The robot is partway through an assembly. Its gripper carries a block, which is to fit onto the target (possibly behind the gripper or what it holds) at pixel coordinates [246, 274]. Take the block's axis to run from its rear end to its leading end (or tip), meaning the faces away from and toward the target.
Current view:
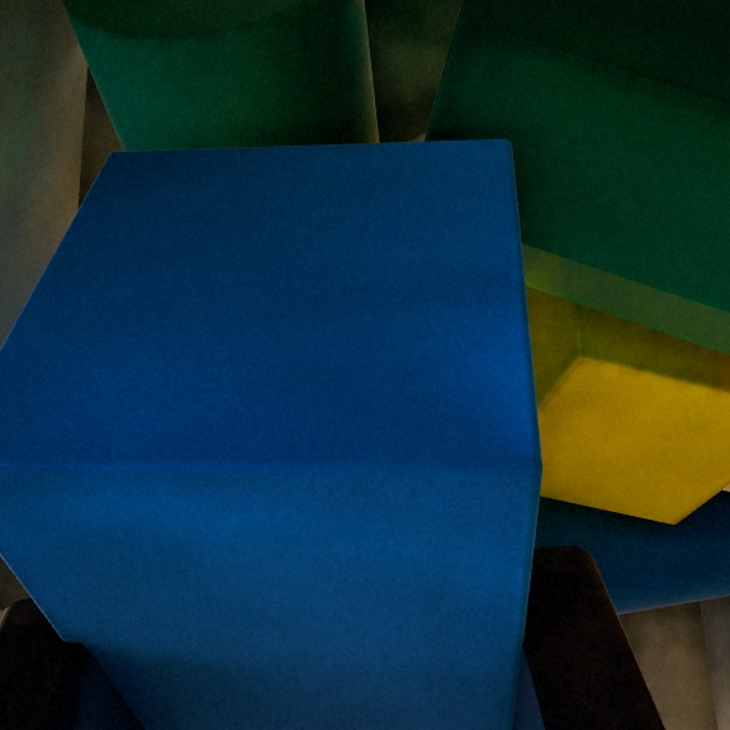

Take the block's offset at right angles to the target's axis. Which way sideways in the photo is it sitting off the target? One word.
right
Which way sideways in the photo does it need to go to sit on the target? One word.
left
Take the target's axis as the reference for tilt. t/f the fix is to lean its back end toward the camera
false
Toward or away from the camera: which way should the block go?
Away from the camera
